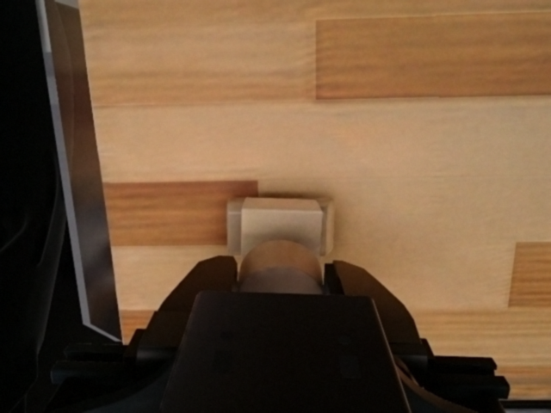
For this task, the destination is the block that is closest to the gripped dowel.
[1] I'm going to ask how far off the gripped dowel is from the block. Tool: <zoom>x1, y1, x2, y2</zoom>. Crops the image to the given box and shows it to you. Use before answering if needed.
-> <zoom>190, 160, 350, 320</zoom>
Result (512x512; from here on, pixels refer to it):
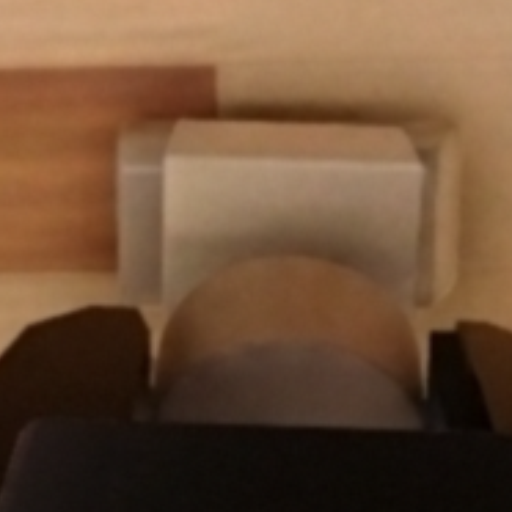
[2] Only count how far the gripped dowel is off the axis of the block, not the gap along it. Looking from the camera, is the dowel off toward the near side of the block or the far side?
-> Far side
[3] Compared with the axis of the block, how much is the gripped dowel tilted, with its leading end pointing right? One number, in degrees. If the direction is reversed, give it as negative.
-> -1.2
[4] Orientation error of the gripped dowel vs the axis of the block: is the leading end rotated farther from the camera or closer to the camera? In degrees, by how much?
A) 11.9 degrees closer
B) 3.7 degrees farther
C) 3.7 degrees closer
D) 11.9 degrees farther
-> A
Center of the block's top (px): (289, 282)
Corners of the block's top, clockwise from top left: (161, 153), (425, 163), (411, 406), (159, 396)
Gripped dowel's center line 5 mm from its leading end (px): (288, 394)
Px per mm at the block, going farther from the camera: 8.2
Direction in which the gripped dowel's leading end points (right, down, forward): [0.02, -0.47, 0.88]
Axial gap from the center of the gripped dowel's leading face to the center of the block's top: 17 mm
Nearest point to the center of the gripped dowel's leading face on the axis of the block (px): (285, 344)
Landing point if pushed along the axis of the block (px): (292, 300)
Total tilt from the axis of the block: 12.0 degrees
